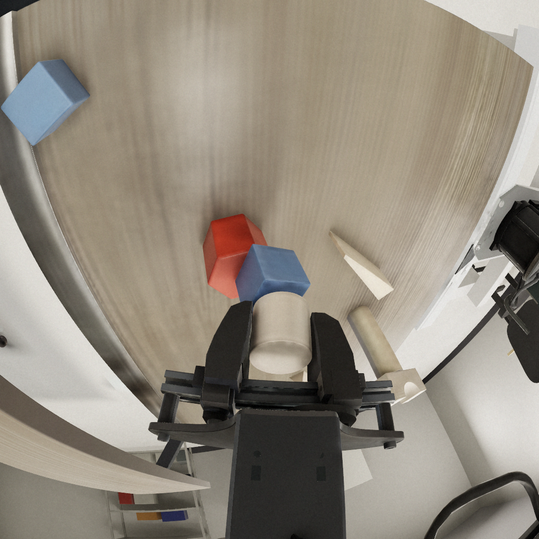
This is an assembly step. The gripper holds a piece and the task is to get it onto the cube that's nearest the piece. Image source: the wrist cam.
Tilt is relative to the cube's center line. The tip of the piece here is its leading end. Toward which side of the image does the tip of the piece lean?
Right
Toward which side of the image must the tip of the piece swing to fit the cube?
Left
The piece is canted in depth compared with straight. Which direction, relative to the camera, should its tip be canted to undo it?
Toward the camera
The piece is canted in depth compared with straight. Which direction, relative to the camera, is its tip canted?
Away from the camera
